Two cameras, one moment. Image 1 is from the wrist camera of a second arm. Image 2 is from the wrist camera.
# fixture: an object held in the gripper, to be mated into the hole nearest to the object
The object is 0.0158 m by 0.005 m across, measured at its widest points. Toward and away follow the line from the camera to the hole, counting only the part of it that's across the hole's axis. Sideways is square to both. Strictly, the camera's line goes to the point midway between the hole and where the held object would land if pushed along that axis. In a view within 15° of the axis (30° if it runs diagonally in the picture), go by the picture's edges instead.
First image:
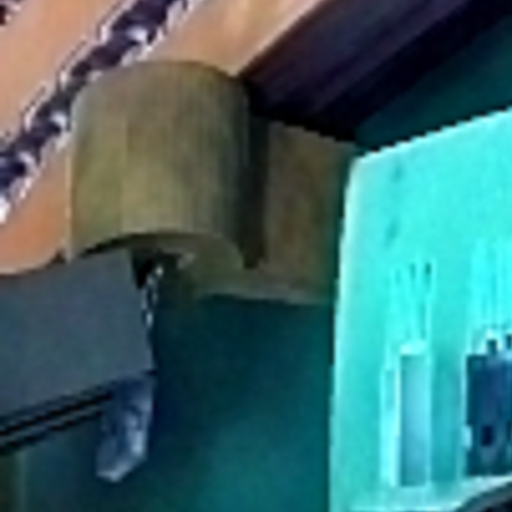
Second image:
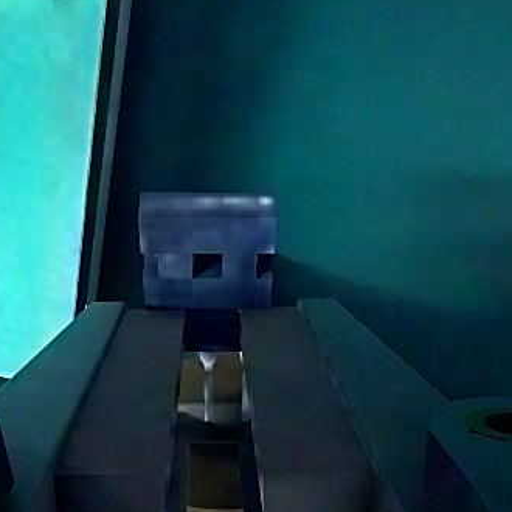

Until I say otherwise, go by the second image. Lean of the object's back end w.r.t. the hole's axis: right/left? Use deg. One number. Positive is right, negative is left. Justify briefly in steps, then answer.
Leading end at [208, 420]
30 mm back along its center line: [207, 252]
If it were straight, that would be at [200, 226]
The difference has a component of 6.3 px right
At about 8.05 px/mm, that's 6.3 / 8.05 = 0.8 mm
Its back end leans asin(0.8 / 30) = 2° that way, so its leading end points left
=> 2
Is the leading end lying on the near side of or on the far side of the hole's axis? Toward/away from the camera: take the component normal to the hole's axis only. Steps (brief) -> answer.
The second image: leading end at [208, 420], hole at [228, 422]
The first image: leading end at [148, 278], hole at [154, 271]
Let g be the gap along the axis, d the offset away from the second image's camera, and s the offset to the right in the second image
s ≈ -3.0 mm
In the second image it looks 0.4 mm out along the axis: 0.81 g + 0.58 d + 0.01 s = 0.4
In the first image it looks -1.5 mm across the axis (right is positive): 0.91 d - 0.41 s = -1.5
Solving: g = 2.7 mm, d = -3.0 mm
=> near side
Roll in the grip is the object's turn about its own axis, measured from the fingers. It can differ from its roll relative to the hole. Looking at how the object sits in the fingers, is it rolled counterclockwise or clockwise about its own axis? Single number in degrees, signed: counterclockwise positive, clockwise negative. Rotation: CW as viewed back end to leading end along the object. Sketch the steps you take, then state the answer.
Across its leading end, its midline runs from [168, 419] to [248, 420]
Square in the fingers, that would run from [168, 420] to [248, 419]
So it's rolled about 1° clockwise
=> -1
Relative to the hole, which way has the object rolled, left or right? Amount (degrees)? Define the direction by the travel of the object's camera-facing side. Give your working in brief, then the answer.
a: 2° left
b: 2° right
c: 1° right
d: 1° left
Across its leading end, its midline runs from [168, 419] to [248, 420]
Matched to the hole, that would run from [169, 418] to [248, 421]
So it's rolled about 2° right
=> b
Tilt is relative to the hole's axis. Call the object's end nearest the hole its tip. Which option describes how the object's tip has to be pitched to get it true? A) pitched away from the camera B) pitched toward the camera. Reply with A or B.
B
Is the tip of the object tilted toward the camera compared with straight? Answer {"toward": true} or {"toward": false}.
{"toward": false}
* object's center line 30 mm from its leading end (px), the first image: [124, 431]
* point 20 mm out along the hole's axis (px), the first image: [156, 373]
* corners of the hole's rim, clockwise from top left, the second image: [167, 405], [293, 406], [294, 441], [161, 439]
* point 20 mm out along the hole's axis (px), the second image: [225, 304]
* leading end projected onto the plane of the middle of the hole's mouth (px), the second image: [209, 434]
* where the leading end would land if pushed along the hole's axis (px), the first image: [148, 264]
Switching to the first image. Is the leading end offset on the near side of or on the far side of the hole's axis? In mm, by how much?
near side, 3.9 mm
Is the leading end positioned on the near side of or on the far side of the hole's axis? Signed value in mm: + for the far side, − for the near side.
-3.9
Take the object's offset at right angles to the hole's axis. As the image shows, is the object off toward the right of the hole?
No
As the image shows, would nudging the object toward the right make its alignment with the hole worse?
No
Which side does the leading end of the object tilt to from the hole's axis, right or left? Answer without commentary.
right
